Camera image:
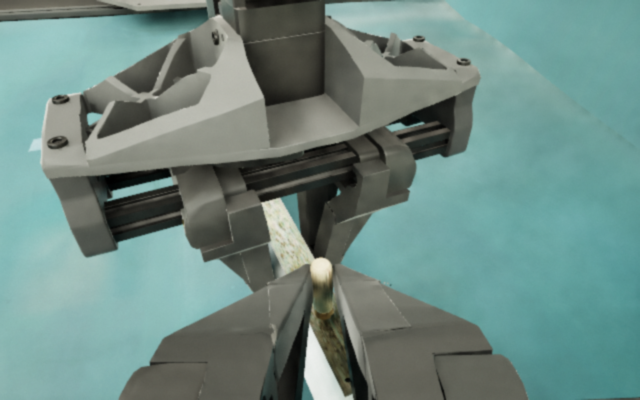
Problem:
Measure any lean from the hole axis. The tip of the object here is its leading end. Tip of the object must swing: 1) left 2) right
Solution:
1
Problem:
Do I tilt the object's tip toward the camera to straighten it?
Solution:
No.
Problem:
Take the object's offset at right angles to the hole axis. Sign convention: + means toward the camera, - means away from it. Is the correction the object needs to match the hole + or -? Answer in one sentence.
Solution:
The correction is -.
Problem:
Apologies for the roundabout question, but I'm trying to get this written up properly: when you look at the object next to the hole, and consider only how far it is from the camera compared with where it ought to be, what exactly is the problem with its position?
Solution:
It's too close to the camera
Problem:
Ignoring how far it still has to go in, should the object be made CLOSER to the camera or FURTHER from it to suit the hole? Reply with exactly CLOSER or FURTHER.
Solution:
FURTHER
